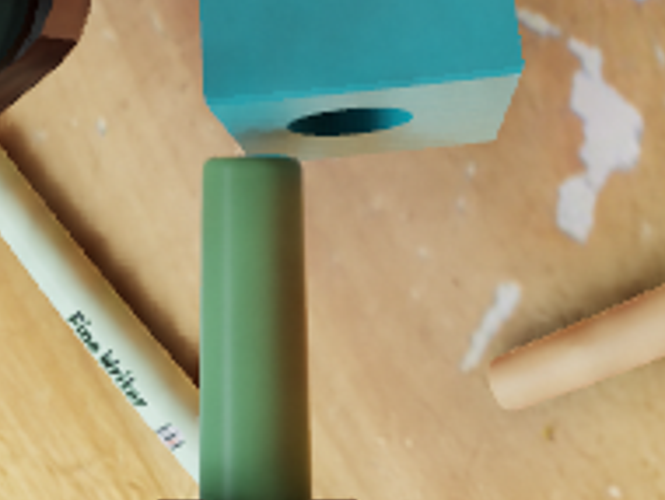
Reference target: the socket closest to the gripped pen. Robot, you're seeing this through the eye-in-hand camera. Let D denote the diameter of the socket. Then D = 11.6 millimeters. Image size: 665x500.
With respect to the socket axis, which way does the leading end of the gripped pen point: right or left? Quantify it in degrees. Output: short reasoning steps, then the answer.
Leading end at x=252, y=156
30 mm back along its center line: x=255, y=471
If it were straight, that would be at x=274, y=480
The difference has a component of 21.3 px left
At about 11.12 px/mm, that's 21.3 / 11.12 = 1.9 mm
Its rear end leans asin(1.9 / 30) = 4° that way, so its leading end points right
Answer: right, 4°
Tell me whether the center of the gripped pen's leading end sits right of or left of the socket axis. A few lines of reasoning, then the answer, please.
Leading end at x=252, y=156, socket at x=349, y=122
Gap along the axis ≈ 2.1 mm
Pushed straight in, it lands at x=250, y=134
Its miss has a component of 99.5 px left
Scale that way ≈ 10.89 px/mm
Offset = 99.5 / 10.89 = 9.1 mm
Answer: left
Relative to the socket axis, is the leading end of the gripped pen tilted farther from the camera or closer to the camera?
closer
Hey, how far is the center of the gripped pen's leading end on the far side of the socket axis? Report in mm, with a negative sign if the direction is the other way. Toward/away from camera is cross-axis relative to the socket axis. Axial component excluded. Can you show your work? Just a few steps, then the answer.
Leading end at x=252, y=156, socket at x=349, y=122
Gap along the axis ≈ 2.1 mm
Pushed straight in, it lands at x=250, y=134
Its miss has a component of 4.1 px farther from the camera
Scale that way ≈ 2.25 px/mm
Offset = 4.1 / 2.25 = 1.8 mm
Answer: +1.8
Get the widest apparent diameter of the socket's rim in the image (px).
127 px
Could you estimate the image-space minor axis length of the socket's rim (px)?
26 px
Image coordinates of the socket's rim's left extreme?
x=286, y=127
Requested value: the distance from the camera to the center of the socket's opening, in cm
9.9 cm
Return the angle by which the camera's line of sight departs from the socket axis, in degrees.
78°
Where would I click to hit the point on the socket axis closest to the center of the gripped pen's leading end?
x=351, y=144
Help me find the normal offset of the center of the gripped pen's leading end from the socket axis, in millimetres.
9.3 mm
